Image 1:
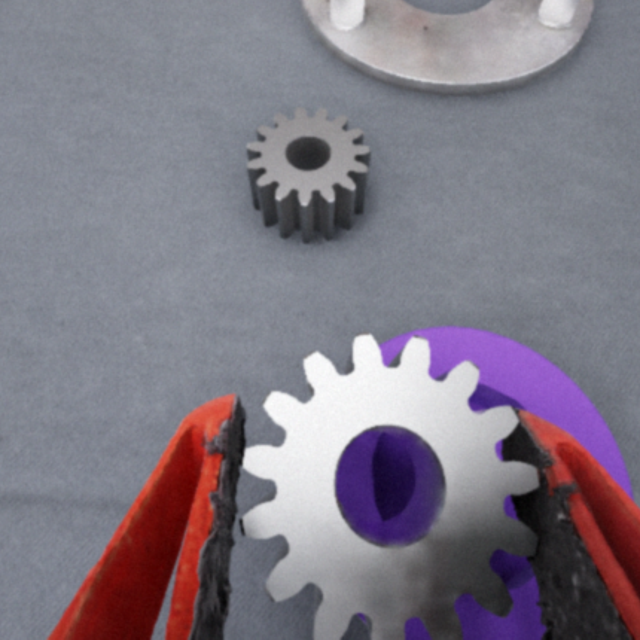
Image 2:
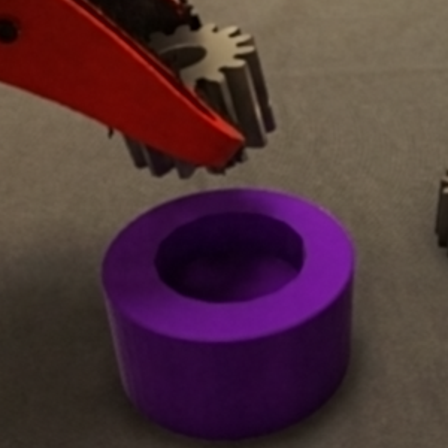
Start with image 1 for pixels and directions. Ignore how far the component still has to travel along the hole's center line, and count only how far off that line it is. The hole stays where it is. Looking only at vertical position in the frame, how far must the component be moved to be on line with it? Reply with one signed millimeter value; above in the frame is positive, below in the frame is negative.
+3.3 mm
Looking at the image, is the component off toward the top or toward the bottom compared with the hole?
It's off toward the bottom of the image.
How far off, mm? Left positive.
23.1 mm
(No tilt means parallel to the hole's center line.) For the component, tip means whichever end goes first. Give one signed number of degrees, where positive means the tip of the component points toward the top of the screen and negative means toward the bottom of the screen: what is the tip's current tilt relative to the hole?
11
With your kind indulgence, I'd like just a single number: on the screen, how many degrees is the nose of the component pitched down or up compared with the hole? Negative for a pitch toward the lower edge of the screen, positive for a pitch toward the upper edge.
+11°
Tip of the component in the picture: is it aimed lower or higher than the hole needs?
higher
